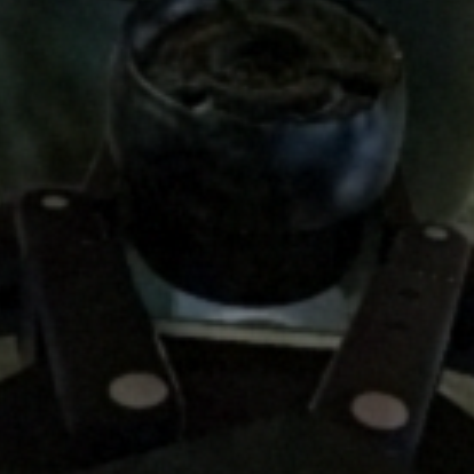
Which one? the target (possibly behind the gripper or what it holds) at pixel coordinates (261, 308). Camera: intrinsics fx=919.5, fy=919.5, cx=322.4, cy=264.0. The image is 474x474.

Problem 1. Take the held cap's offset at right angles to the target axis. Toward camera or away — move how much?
5.8 mm away from the camera.

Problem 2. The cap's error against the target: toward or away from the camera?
Toward

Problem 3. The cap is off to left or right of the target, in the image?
Left

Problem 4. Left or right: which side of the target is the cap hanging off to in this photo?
left

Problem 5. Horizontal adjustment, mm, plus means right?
5.2 mm
